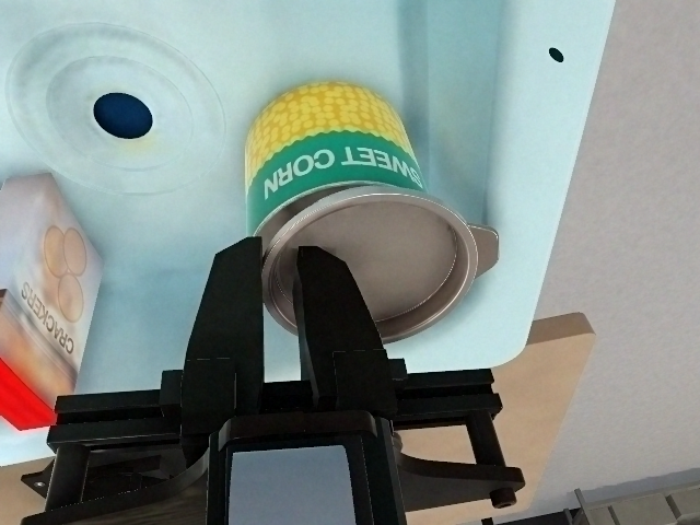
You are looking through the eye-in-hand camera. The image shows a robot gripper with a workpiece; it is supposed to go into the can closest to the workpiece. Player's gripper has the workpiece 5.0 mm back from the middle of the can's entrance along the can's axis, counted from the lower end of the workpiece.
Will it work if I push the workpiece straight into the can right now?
No. Swing the workpiece's back end 4 degrees further from the camera, pivoting on its leading end. Shift the workpiece 5.5 mm to the left and 3.1 mm further from the camera. Then slide it straight in.
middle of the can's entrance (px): (346, 258)
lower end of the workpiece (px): (366, 260)
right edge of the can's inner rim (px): (439, 239)
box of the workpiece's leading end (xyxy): [272, 184, 456, 320]
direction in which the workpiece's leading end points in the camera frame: [-0.13, -0.69, 0.71]
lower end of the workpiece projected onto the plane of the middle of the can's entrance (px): (363, 248)
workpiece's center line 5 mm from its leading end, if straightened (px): (368, 273)
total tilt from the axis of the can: 4 degrees
